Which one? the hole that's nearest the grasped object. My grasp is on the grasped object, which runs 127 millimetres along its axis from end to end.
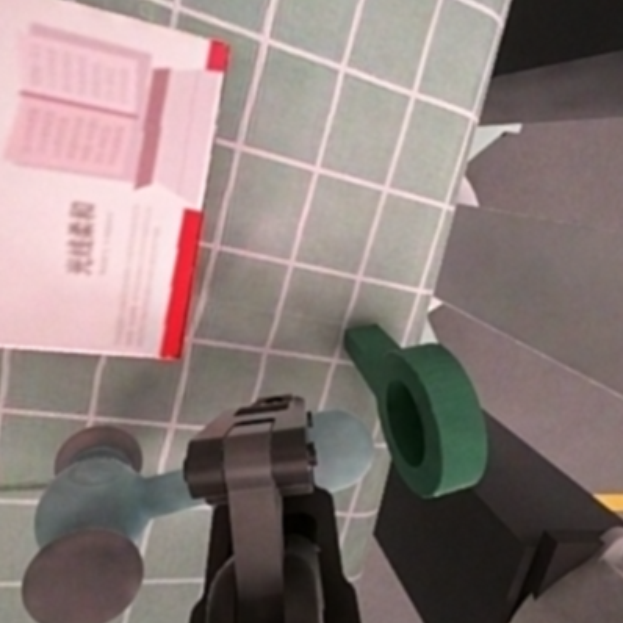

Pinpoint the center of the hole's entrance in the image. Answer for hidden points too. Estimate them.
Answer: (404, 422)
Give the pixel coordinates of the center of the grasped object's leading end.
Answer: (371, 438)
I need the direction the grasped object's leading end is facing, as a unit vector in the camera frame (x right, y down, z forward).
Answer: [0.95, -0.16, 0.28]
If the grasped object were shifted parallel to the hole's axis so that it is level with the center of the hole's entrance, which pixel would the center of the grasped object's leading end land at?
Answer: (402, 431)
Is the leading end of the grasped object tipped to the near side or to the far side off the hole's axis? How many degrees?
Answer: Far side, 0.8 degrees
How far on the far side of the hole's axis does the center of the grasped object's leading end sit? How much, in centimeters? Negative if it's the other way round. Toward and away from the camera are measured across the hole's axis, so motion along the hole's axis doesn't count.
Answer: 0.46
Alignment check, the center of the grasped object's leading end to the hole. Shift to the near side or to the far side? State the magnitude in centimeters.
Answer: Near side, 0.46 cm
